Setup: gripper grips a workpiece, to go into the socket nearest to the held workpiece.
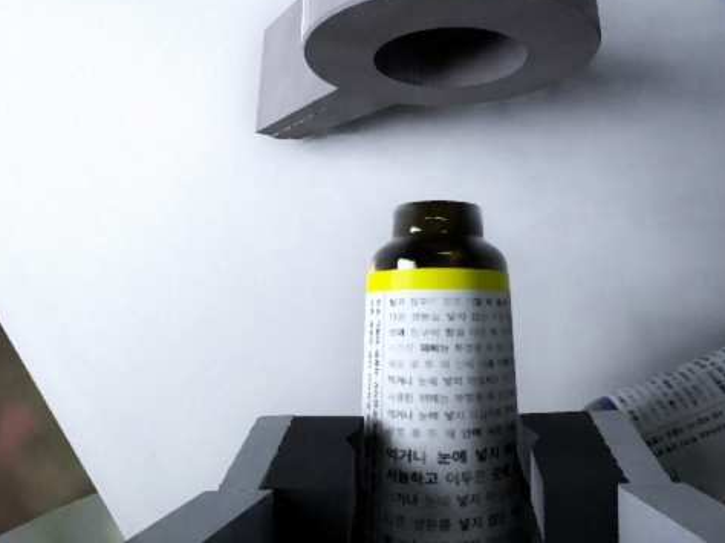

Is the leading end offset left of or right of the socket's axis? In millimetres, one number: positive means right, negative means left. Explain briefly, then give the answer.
Leading end at (437, 210), socket at (449, 61)
Gap along the axis ≈ 25.0 mm
Pushed straight in, it lands at (433, 78)
Its miss has a component of 16.5 px left
Scale that way ≈ 5.43 px/mm
Offset = 16.5 / 5.43 = 3.0 mm
Answer: -3.0
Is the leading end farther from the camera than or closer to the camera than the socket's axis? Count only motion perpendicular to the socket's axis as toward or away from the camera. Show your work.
Leading end at (437, 210), socket at (449, 61)
Gap along the axis ≈ 25.0 mm
Pushed straight in, it lands at (433, 78)
Its miss has a component of 15.9 px farther from the camera
Scale that way ≈ 2.03 px/mm
Offset = 15.9 / 2.03 = 7.8 mm
Answer: farther
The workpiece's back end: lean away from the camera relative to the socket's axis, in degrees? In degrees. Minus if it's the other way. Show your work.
Leading end at (437, 210)
30 mm back along its center line: (439, 405)
If it were straight, that would be at (442, 402)
The difference has a component of 3.7 px closer to the camera
At about 1.49 px/mm, that's 3.7 / 1.49 = 2.5 mm
Its back end leans asin(2.5 / 30) = 5° that way, so its leading end points farther from the camera
Answer: -5
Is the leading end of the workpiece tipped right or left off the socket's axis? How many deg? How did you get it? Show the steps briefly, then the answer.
Leading end at (437, 210)
30 mm back along its center line: (439, 405)
If it were straight, that would be at (442, 402)
The difference has a component of 2.5 px left
At about 6.41 px/mm, that's 2.5 / 6.41 = 0.4 mm
Its back end leans asin(0.4 / 30) = 1° that way, so its leading end points right
Answer: right, 1°
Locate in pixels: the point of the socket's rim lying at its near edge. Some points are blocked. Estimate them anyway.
(450, 27)
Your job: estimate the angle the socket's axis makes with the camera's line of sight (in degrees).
67°
